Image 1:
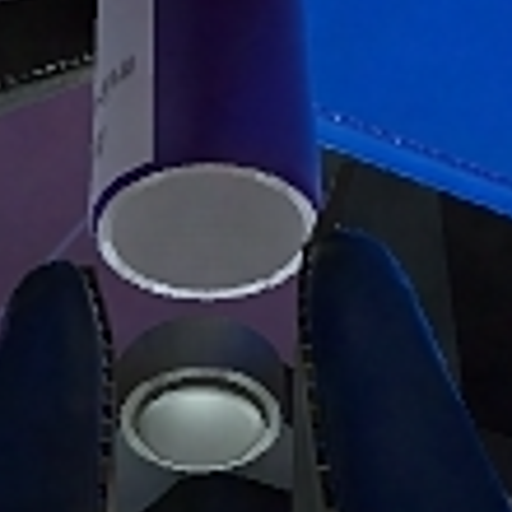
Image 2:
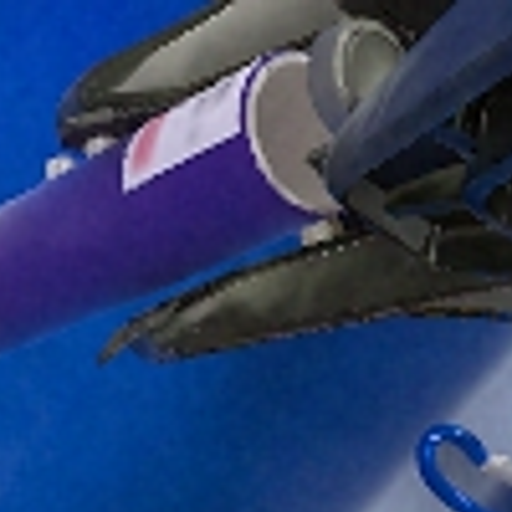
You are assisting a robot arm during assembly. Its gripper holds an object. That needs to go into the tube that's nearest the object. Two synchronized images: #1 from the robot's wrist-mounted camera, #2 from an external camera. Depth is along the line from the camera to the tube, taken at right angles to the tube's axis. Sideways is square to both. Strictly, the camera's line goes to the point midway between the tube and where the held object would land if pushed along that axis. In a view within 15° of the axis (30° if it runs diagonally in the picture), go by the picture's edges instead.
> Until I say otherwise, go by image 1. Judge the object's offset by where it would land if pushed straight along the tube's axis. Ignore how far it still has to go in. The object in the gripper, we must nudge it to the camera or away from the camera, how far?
To the camera, 2 mm.

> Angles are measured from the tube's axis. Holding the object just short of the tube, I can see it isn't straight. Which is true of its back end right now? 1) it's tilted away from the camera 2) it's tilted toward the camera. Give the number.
2

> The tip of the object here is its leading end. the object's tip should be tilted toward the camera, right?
yes

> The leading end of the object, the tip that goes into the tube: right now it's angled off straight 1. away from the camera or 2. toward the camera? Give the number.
1
